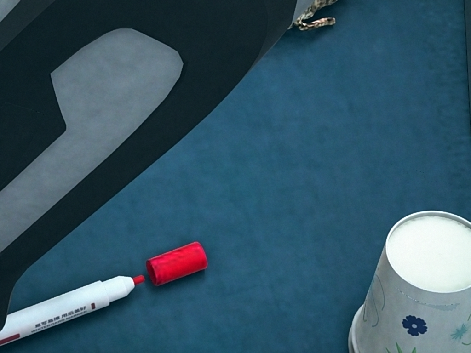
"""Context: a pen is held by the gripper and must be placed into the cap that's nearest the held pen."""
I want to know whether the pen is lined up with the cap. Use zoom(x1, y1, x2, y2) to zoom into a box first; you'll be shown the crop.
zoom(90, 230, 190, 330)
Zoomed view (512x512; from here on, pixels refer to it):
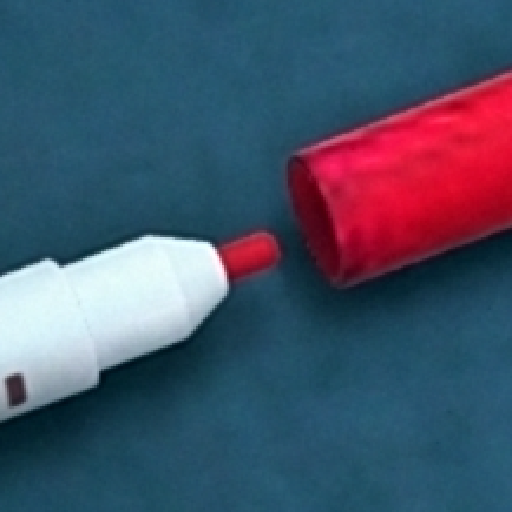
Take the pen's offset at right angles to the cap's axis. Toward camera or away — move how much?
2.5 mm away from the camera.
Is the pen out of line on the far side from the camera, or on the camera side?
On the camera side, 2.5 mm.
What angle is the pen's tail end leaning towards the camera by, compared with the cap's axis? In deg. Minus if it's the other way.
1
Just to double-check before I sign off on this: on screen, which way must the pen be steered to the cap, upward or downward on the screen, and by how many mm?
Upward, 1.0 mm
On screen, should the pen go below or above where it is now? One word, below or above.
above
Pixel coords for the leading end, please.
(276, 246)
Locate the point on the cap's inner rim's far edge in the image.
(301, 227)
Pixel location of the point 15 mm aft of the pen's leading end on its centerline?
(149, 293)
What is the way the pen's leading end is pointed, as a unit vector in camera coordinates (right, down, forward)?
[0.89, -0.32, 0.32]
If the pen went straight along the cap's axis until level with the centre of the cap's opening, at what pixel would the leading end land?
(323, 228)
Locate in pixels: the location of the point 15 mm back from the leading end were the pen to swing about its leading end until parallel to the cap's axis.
(149, 293)
